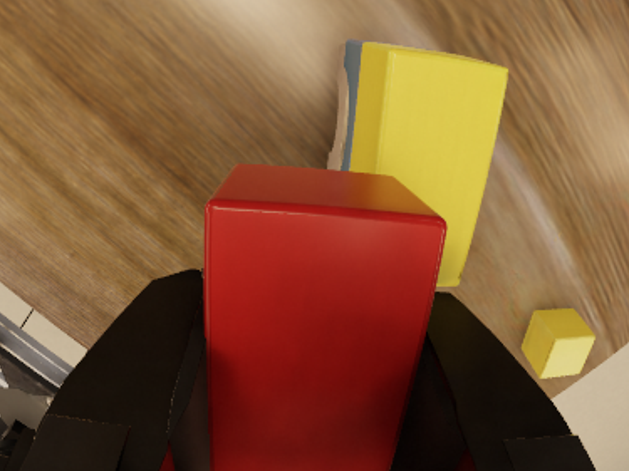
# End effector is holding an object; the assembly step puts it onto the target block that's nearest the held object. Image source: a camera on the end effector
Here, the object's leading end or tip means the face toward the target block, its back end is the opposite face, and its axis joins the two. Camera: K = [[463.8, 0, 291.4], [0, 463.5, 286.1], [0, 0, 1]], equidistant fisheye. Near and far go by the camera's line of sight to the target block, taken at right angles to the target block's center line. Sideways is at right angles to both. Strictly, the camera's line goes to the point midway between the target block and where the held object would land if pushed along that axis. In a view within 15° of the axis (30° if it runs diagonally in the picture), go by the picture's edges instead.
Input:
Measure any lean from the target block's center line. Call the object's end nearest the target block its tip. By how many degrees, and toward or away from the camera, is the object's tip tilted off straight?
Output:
9 degrees, away from the camera.
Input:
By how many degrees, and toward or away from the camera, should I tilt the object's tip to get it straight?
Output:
9 degrees, toward the camera.
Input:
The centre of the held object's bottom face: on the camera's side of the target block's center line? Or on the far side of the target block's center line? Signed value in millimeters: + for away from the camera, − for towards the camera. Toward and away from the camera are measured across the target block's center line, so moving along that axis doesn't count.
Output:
4.4
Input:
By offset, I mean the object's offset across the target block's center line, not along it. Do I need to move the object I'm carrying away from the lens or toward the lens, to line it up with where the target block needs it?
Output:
I need to move it toward the lens.
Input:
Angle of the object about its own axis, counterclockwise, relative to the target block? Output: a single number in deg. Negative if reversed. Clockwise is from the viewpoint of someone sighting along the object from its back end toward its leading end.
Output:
-1
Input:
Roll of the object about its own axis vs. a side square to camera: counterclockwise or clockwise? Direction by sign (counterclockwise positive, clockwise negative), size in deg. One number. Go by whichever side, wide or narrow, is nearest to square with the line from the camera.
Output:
-8
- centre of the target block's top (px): (433, 182)
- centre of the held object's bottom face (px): (302, 317)
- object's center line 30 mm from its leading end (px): (308, 408)
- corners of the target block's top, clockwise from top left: (389, 46), (512, 68), (460, 290), (356, 287)
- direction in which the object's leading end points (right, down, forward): [-0.01, -0.40, 0.92]
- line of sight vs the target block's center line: 28°
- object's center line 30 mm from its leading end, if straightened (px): (315, 430)
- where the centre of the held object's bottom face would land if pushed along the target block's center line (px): (296, 259)
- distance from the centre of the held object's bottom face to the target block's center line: 38.7 mm
